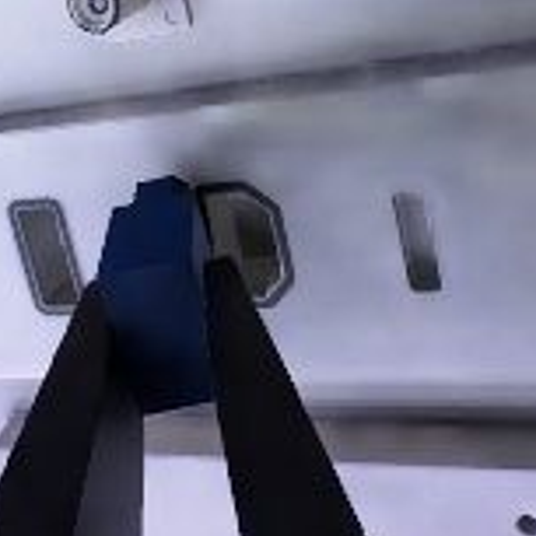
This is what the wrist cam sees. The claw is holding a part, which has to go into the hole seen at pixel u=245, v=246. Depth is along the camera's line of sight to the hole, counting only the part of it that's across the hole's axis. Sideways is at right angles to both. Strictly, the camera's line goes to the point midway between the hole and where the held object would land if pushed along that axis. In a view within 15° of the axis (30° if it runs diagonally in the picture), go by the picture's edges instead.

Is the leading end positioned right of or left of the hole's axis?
Left
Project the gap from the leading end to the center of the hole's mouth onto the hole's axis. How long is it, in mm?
3 mm
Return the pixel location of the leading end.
(174, 222)
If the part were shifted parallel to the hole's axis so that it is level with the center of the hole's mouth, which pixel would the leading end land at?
(179, 213)
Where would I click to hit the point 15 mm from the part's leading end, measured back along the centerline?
(169, 281)
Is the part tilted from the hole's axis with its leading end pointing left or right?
Left
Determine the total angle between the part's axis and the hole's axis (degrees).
15
